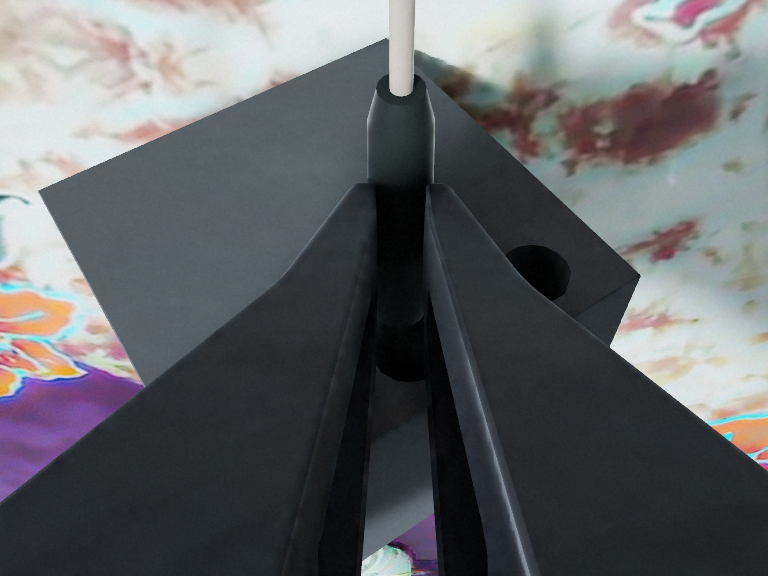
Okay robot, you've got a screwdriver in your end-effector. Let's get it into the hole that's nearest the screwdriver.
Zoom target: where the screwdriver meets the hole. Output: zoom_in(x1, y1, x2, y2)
zoom_in(250, 160, 520, 430)
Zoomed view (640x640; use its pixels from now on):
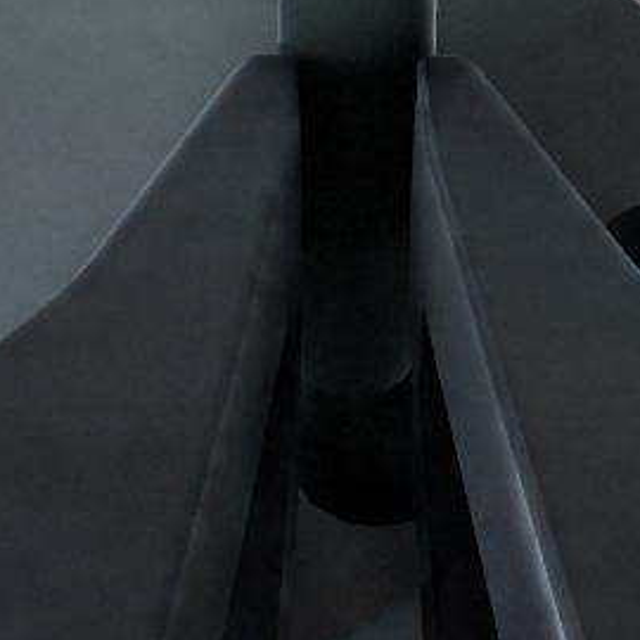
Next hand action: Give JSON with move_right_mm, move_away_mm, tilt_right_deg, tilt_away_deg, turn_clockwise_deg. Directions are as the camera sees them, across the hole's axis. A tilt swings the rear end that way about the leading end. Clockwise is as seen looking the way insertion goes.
{"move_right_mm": 1.7, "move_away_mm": -6.3, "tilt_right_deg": 0, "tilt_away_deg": 1, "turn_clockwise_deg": 0}
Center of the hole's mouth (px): (376, 445)
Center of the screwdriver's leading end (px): (353, 355)
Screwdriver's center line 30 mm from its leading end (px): (356, 81)
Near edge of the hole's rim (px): (376, 527)
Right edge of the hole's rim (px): (468, 446)
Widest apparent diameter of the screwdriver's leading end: 120 px
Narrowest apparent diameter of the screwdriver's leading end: 101 px
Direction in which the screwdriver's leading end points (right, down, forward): [0.01, 0.56, 0.83]
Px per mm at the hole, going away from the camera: 12.2
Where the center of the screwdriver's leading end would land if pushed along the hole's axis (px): (353, 371)
